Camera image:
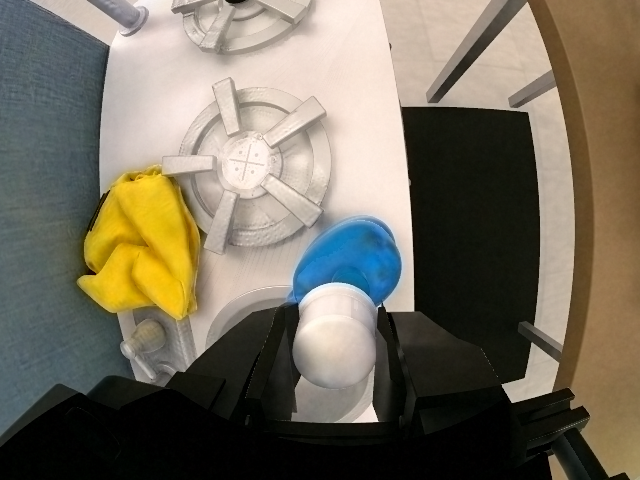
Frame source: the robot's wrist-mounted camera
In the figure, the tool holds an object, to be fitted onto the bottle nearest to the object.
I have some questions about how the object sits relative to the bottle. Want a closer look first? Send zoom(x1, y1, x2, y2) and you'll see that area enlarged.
zoom(280, 220, 430, 370)
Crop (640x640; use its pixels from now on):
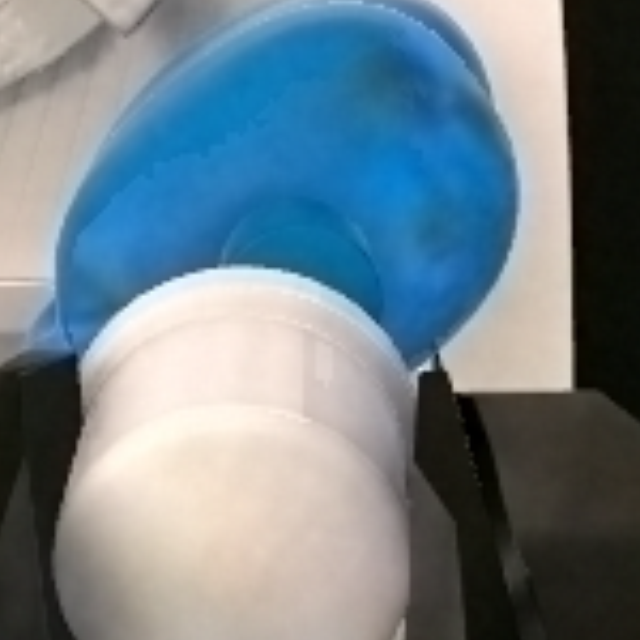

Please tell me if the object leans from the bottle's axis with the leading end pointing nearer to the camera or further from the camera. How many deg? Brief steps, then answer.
Leading end at (242, 436)
20 mm back along its center line: (234, 553)
If it were straight, that would be at (233, 564)
The difference has a component of 11.1 px nearer to the camera
At about 15.27 px/mm, that's 11.1 / 15.27 = 0.7 mm
Its tail end leans asin(0.7 / 20) = 2° that way, so its leading end points further from the camera
Final answer: further, 2°

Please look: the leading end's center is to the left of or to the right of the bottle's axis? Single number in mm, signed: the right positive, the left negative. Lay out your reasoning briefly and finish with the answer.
Leading end at (242, 436), bottle at (299, 306)
Gap along the axis ≈ 25.6 mm
Pushed straight on, it lands at (249, 332)
Its miss has a component of 50.0 px to the left
Scale that way ≈ 10.95 px/mm
Offset = 50.0 / 10.95 = 4.6 mm
Final answer: -4.6

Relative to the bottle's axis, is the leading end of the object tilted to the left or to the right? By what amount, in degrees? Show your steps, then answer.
Leading end at (242, 436)
20 mm back along its center line: (234, 553)
If it were straight, that would be at (233, 564)
The difference has a component of 1.0 px to the right
At about 17.62 px/mm, that's 1.0 / 17.62 = 0.1 mm
Its tail end leans asin(0.1 / 20) = 0° that way
Final answer: 0°

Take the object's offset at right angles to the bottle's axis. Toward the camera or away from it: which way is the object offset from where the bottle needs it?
Away

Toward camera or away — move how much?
2.5 mm toward the camera.
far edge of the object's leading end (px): (242, 593)
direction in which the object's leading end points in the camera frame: [0.08, -0.06, 0.99]
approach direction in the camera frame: [0.08, -0.10, 0.99]
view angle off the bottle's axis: 16°
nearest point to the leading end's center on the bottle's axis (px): (306, 403)
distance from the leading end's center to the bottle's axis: 5.2 mm
